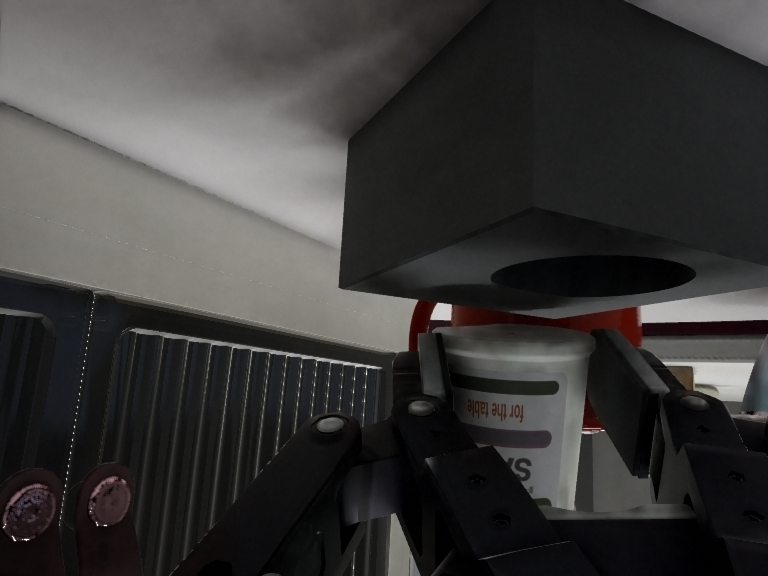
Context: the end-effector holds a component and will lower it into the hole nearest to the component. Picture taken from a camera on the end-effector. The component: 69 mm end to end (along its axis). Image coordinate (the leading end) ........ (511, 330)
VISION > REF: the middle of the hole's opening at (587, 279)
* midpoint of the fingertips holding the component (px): (510, 363)
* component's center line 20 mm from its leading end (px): (509, 400)
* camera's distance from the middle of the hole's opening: 14.7 cm
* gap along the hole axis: 9.2 mm
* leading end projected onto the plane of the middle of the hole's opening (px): (511, 298)
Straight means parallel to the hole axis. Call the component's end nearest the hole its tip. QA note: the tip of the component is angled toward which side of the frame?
Right
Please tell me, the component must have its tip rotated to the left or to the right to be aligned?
To the left.
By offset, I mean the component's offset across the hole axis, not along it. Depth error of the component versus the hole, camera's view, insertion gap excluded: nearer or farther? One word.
farther
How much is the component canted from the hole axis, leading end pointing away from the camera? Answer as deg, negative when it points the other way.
-15
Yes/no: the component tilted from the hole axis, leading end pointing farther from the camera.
no
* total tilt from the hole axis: 15°
